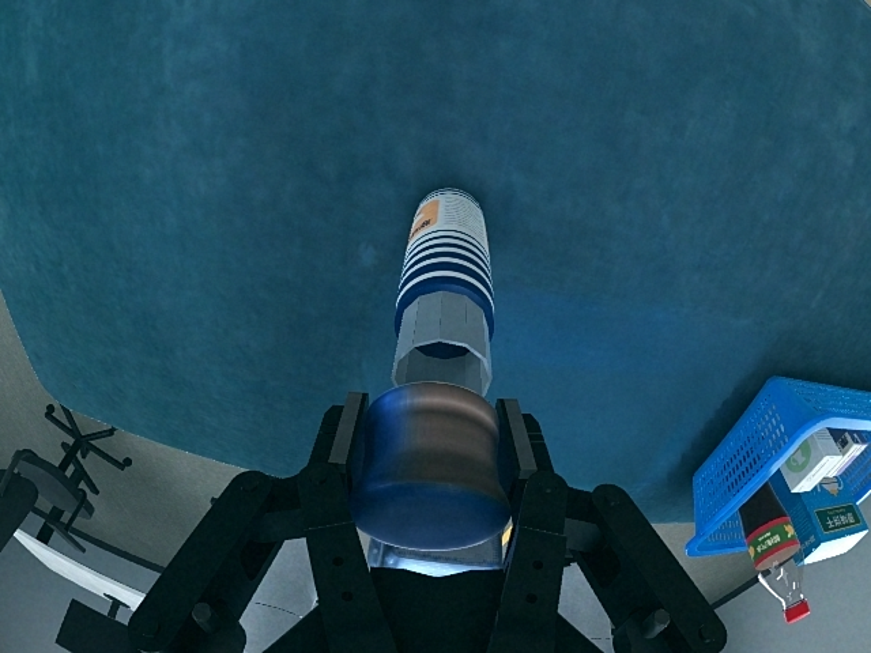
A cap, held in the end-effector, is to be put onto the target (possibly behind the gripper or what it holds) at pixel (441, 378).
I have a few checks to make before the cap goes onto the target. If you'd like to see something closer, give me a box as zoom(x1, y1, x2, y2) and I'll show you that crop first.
zoom(330, 290, 640, 600)
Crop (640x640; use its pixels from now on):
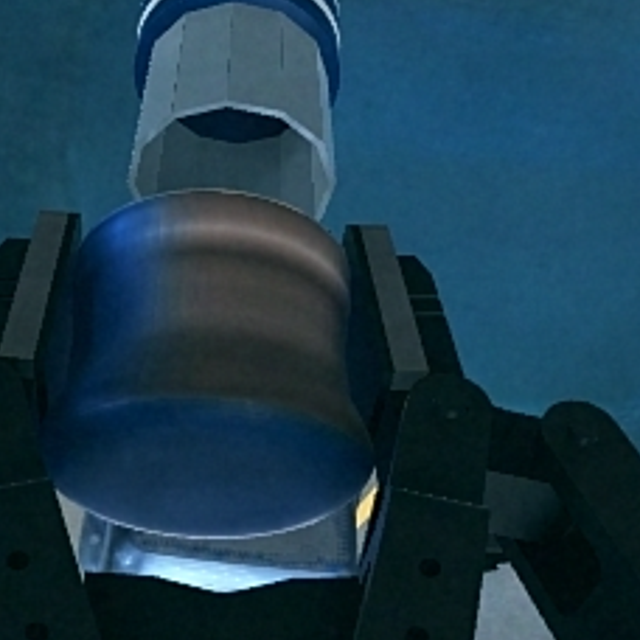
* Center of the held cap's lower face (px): (212, 281)
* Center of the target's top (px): (231, 183)
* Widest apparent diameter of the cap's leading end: 275 px
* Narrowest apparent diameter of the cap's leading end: 166 px
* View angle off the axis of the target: 43°
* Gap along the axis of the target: 27.7 mm
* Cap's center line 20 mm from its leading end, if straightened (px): (205, 377)
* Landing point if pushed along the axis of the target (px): (219, 173)
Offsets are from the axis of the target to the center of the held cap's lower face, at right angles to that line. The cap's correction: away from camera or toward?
Away from the camera.
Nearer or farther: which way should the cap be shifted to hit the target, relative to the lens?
Farther
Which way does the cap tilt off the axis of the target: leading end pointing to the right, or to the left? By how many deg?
1° left
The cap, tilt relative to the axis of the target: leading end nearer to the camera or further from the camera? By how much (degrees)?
4° nearer
